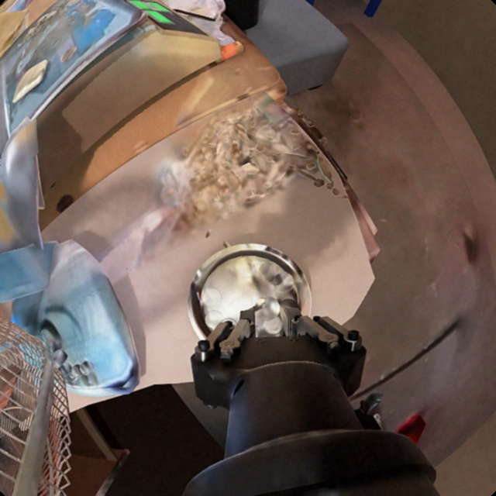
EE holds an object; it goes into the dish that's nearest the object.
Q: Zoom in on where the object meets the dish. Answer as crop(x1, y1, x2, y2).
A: crop(180, 170, 420, 410)
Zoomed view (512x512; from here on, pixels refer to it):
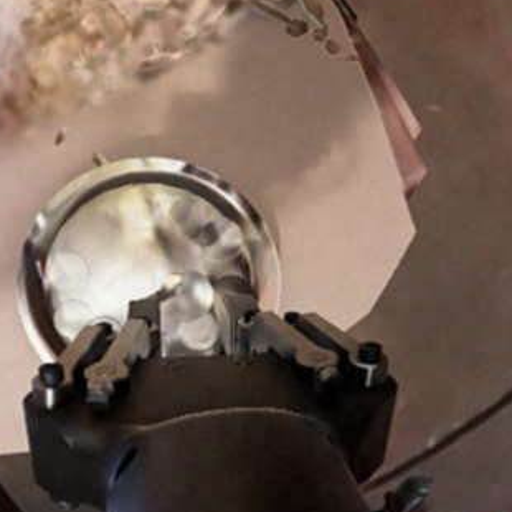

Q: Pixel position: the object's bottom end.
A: (185, 295)

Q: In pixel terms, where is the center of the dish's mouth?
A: (148, 292)

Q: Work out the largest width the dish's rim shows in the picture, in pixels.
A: 246 px

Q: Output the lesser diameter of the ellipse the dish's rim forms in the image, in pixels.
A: 235 px

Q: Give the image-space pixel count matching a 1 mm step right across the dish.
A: 1.8

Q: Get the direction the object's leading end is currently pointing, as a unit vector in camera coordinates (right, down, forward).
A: [0.00, -0.06, 1.00]

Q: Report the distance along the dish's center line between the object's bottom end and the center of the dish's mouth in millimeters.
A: Can't tell exactly from nearly end-on: roughly 32 to 61 mm. A side view would help.

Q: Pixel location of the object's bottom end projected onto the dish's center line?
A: (149, 319)

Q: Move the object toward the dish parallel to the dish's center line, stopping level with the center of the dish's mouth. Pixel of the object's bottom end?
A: (178, 272)

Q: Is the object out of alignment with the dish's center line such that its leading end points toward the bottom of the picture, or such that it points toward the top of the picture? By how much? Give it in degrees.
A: Can't tell exactly from this view: probably between 24° up and 10° down. I'd look again from closer, or from another side.

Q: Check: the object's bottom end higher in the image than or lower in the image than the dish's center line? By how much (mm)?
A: higher, 11.3 mm

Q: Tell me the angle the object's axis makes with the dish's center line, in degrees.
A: 3°
